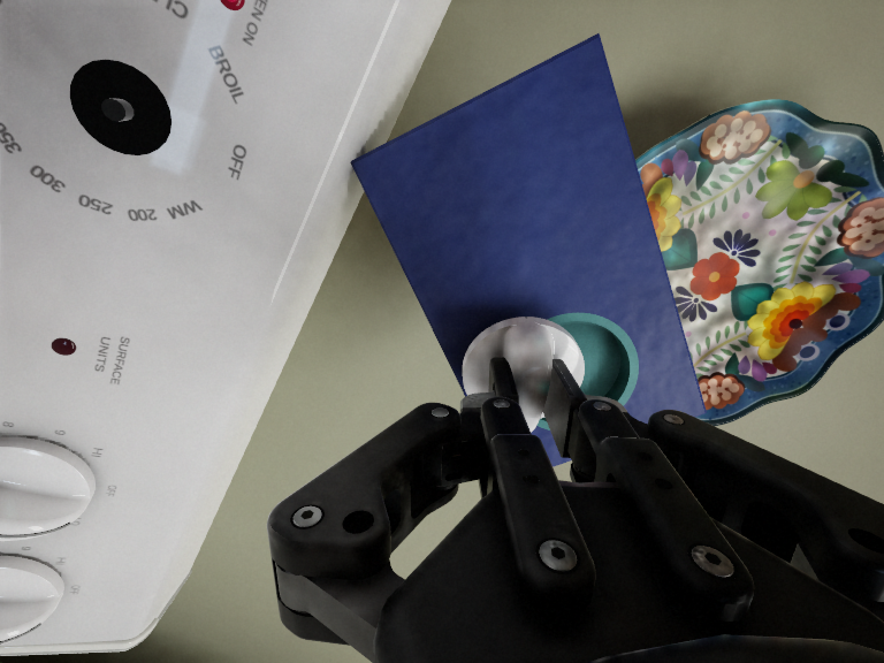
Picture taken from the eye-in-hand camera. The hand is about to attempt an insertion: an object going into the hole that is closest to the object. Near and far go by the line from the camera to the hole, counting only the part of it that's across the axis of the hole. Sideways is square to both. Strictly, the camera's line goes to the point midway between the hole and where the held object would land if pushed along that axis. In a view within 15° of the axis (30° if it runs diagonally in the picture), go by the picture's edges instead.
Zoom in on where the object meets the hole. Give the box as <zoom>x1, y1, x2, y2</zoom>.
<zoom>340, 170, 690, 520</zoom>
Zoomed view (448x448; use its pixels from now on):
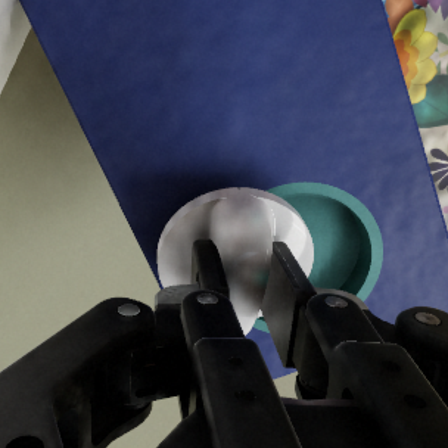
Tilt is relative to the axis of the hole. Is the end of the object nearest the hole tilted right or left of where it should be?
right
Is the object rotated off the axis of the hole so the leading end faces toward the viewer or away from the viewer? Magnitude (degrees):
9° toward
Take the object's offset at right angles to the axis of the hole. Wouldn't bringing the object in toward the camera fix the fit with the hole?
No
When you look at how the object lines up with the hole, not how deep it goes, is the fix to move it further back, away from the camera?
Yes
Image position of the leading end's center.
(232, 254)
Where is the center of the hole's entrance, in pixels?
(297, 262)
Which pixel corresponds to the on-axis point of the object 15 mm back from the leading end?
(239, 281)
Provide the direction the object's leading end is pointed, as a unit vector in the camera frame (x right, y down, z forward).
[0.01, -0.50, 0.87]
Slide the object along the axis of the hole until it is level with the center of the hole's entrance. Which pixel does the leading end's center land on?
(228, 243)
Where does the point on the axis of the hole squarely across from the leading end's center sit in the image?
(304, 274)
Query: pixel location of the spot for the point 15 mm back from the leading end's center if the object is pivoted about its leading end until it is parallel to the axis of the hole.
(240, 274)
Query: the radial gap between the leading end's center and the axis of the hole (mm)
25.8
